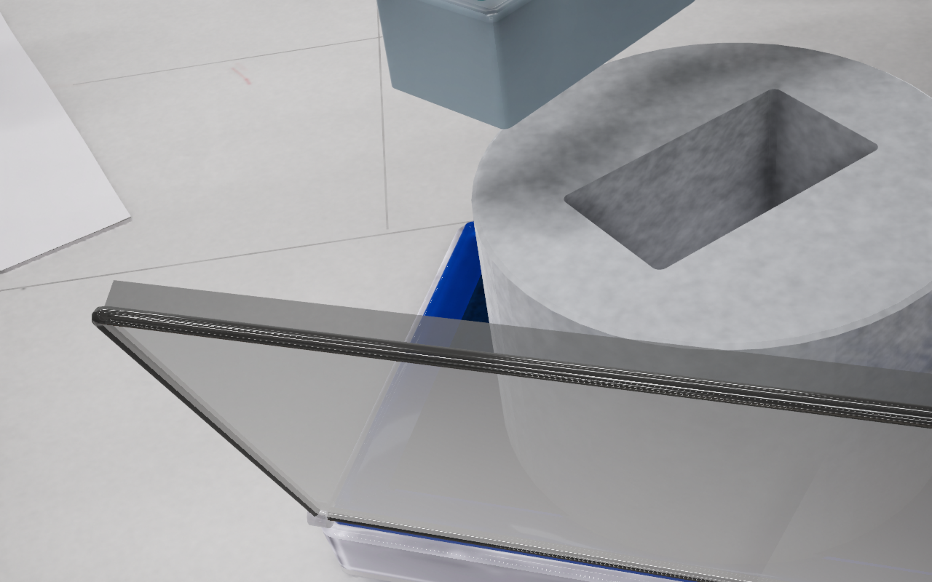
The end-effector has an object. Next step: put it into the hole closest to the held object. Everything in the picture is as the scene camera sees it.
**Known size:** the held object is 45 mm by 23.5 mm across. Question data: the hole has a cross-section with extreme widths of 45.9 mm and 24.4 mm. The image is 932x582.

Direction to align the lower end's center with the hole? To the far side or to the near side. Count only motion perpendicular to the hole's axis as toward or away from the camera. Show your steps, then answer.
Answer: Lower end at (547, 42), hole at (720, 172)
Gap along the axis ≈ 24.8 mm
Pushed straight in, it lands at (560, 174)
Its miss has a component of 7.5 px to the far side
Scale that way ≈ 3.69 px/mm
Offset = 7.5 / 3.69 = 2.0 mm
=> Near side
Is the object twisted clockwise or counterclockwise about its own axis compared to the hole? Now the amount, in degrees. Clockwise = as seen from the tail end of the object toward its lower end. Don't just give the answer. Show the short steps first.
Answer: Across its lower end, its midline runs from (490, 24) to (608, 62)
Matched to the hole, that would run from (503, 17) to (594, 70)
So it's rolled about 14° counterclockwise
=> Counterclockwise, 14°
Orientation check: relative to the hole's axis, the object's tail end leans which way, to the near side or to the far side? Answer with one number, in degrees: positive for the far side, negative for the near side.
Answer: 3
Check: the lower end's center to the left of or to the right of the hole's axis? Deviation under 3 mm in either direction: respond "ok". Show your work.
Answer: Lower end at (547, 42), hole at (720, 172)
Gap along the axis ≈ 24.8 mm
Pushed straight in, it lands at (560, 174)
Its miss has a component of 160.7 px left
Scale that way ≈ 6.25 px/mm
Offset = 160.7 / 6.25 = 25.7 mm
=> Left
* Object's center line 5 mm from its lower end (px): (544, 13)
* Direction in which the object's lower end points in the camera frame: [0.12, 0.78, 0.61]
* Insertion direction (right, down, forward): [0.12, 0.75, 0.65]
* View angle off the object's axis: 62°
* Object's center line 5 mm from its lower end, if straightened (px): (544, 13)
